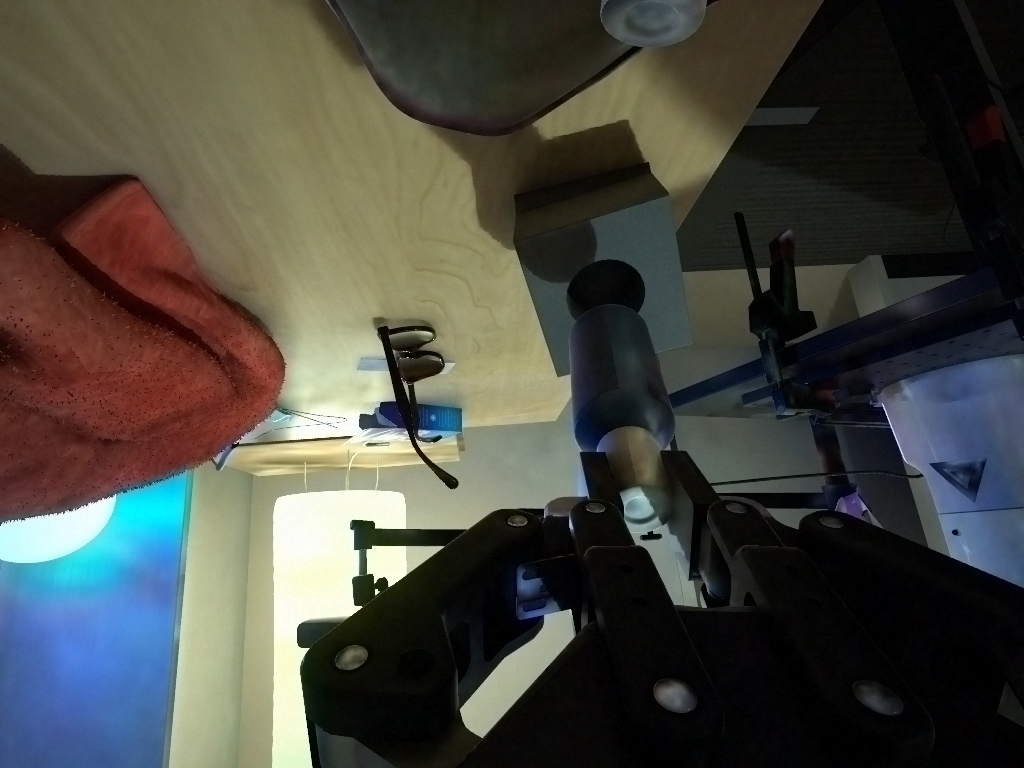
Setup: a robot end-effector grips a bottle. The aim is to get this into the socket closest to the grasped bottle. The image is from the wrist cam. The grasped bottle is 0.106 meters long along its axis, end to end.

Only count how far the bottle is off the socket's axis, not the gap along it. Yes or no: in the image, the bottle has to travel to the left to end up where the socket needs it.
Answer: No

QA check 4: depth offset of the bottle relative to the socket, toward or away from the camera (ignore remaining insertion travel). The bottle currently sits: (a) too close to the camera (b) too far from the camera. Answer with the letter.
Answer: b

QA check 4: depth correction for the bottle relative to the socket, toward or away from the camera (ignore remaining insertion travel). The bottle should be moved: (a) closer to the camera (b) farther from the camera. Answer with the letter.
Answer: a

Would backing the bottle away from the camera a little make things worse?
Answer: Yes
